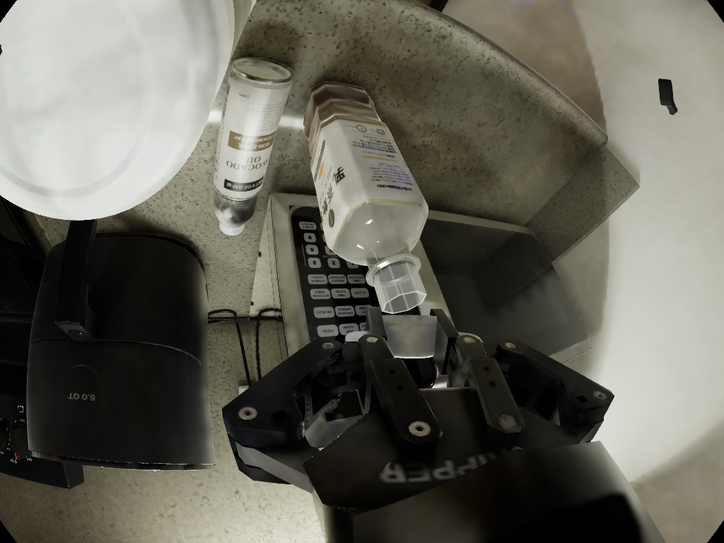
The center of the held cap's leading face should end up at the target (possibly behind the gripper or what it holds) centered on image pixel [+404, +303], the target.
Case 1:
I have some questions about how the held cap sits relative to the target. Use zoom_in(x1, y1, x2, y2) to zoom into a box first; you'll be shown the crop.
zoom_in(360, 270, 470, 380)
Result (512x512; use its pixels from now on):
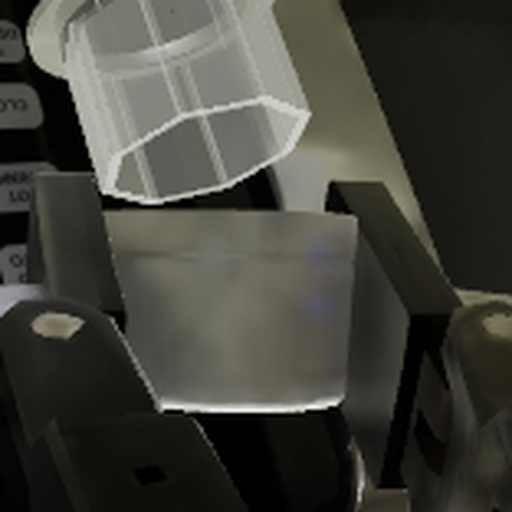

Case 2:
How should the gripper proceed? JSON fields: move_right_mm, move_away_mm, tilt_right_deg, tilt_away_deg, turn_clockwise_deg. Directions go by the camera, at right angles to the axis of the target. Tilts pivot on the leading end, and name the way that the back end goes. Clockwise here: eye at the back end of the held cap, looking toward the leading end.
{"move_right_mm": 0.4, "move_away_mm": -0.4, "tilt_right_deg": 20, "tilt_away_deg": -16, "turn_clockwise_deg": 0}

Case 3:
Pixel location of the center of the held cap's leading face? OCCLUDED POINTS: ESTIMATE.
(222, 215)

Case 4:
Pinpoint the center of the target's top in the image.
(206, 154)

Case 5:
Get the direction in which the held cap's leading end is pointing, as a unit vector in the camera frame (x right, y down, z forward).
[0.04, -0.98, 0.18]

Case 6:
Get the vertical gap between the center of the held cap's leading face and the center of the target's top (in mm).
7.6 mm

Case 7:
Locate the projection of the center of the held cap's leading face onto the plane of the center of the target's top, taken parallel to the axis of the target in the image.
(203, 157)

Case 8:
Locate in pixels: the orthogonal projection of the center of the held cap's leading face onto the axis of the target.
(225, 213)
